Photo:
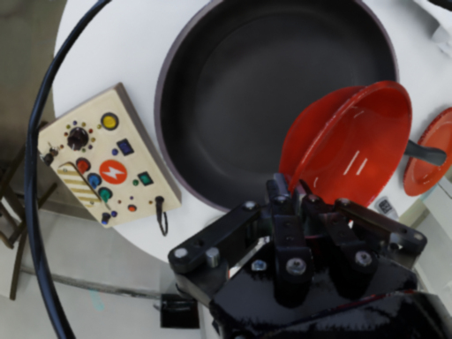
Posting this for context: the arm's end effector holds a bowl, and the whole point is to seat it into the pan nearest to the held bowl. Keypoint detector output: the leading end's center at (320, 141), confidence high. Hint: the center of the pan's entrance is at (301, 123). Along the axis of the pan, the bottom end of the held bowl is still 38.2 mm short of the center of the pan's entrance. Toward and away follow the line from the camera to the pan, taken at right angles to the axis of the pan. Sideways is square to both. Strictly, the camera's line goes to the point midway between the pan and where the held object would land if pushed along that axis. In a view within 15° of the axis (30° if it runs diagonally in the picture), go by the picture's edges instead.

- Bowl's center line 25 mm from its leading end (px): (337, 154)
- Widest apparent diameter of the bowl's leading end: 95 px
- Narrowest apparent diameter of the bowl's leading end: 57 px
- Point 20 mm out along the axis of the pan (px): (309, 131)
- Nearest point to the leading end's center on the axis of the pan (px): (317, 140)
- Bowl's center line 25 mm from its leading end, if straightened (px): (333, 155)
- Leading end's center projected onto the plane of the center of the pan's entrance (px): (304, 124)
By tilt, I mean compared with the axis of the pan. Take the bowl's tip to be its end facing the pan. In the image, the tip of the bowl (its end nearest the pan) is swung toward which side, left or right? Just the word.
left
